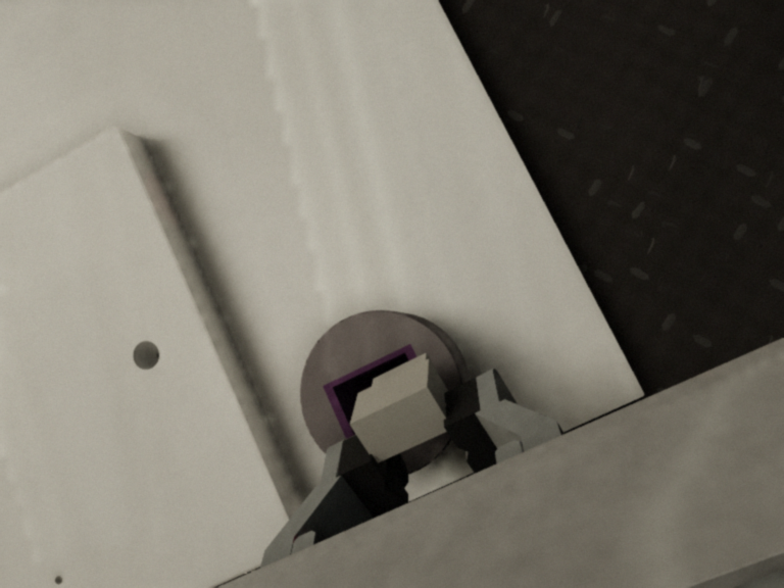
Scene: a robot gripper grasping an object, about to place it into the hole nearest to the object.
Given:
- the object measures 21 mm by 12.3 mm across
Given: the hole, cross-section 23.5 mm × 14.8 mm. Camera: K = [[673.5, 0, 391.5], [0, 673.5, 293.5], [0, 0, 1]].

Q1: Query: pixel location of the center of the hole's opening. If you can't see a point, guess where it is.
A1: (379, 393)
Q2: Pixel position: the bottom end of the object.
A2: (406, 377)
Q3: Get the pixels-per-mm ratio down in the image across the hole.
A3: 3.5
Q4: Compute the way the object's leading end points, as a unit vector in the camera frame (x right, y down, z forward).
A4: [0.08, -0.33, 0.94]
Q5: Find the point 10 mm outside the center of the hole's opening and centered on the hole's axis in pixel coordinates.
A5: (371, 397)
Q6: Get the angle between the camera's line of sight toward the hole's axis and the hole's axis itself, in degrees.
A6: 13.5°
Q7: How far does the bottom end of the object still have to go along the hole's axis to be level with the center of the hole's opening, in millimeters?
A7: Can't tell exactly from nearly end-on: about 0 to 19 mm. A side view would help.
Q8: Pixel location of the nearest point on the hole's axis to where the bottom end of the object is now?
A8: (373, 396)
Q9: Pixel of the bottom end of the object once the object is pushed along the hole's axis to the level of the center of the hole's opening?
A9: (411, 376)
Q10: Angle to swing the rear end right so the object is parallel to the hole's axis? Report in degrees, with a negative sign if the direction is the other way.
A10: -6.2
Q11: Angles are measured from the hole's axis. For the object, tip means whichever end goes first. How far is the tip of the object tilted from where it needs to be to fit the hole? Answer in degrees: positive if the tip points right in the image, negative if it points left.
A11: -6.2°
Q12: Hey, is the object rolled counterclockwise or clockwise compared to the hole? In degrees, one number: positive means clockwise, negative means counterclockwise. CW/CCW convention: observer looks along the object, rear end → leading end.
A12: -1.3
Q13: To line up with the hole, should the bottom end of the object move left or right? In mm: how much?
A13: left, 9.2 mm
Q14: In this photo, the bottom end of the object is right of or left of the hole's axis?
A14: right
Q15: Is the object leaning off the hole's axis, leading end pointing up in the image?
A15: yes
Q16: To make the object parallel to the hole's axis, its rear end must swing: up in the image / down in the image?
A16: up
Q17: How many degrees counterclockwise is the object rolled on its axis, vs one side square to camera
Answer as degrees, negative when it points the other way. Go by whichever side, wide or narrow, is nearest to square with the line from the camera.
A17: 35.8
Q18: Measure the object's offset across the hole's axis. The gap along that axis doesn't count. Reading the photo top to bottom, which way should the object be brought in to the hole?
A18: Toward the bottom
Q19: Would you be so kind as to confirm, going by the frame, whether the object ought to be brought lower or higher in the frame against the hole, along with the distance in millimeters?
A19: Lower, 5.2 mm
